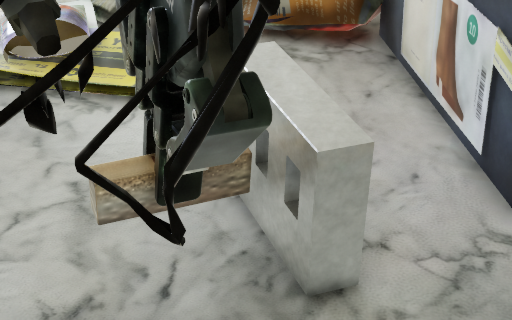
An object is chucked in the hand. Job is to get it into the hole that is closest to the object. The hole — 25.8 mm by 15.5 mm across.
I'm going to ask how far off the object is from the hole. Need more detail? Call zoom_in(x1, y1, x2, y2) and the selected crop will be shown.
zoom_in(60, 30, 290, 260)
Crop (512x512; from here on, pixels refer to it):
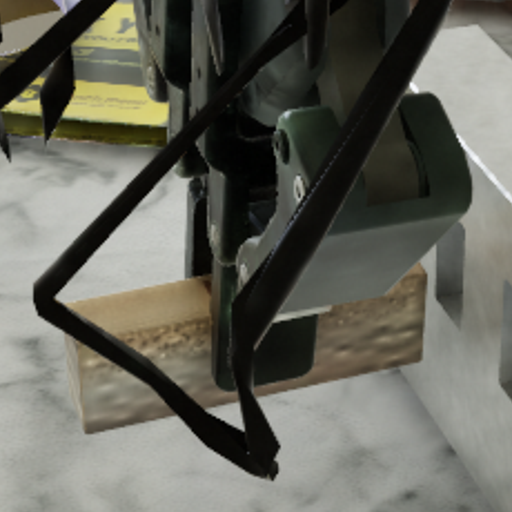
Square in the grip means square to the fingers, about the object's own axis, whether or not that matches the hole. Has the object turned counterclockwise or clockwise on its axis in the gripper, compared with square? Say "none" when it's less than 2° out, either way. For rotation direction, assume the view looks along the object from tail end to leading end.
counterclockwise
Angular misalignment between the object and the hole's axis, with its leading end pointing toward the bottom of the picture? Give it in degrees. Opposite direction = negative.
-1.4
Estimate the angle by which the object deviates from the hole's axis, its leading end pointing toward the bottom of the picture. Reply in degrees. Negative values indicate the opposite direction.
-1.4
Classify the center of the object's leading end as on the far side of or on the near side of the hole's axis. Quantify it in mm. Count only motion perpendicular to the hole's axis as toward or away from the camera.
far side, 5.5 mm
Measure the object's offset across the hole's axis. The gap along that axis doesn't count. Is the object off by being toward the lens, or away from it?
Away from the lens, 5.5 mm.
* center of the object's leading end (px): (414, 299)
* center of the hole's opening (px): (449, 264)
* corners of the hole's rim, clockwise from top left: (438, 195), (465, 228), (461, 332), (434, 297)
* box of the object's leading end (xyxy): [399, 233, 429, 363]
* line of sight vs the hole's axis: 70.4°
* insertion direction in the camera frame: [0.93, -0.17, 0.33]
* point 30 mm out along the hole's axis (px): (317, 287)
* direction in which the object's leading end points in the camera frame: [0.93, -0.19, 0.32]
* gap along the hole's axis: 7.5 mm
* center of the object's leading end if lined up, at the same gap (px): (417, 269)
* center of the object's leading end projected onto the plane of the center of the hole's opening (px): (446, 293)
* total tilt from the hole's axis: 1.5°
